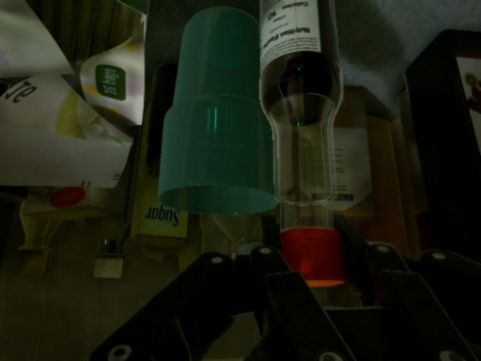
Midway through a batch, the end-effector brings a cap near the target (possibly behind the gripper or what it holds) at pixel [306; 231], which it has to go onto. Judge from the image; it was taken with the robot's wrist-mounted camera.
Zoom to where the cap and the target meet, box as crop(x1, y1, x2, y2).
crop(230, 210, 330, 310)
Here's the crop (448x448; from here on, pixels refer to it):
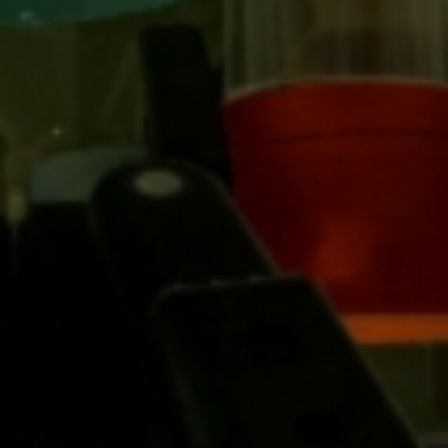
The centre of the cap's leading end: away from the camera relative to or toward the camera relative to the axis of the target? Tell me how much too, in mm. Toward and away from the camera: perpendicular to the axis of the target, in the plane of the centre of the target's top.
Hard to tell from this view: somewhere between 10.0 mm toward and 3.0 mm away. A closer look or another angle would help.
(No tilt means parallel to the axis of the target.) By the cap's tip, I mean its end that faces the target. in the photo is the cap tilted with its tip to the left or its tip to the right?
left
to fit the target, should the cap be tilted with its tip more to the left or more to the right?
right
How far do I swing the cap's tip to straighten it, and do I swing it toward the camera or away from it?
5°, toward the camera
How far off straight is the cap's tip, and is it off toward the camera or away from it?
5°, away from the camera
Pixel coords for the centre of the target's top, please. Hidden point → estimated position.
(344, 95)
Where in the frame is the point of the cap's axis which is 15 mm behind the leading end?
(355, 256)
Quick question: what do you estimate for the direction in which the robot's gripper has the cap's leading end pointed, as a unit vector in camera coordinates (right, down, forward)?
[-0.01, -0.92, 0.40]
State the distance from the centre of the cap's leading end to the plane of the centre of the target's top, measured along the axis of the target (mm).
2.4 mm
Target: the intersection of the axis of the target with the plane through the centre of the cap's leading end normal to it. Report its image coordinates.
(345, 117)
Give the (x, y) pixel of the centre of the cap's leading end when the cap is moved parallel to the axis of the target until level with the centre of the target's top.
(340, 95)
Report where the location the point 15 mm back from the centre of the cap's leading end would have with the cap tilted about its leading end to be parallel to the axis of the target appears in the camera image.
(348, 258)
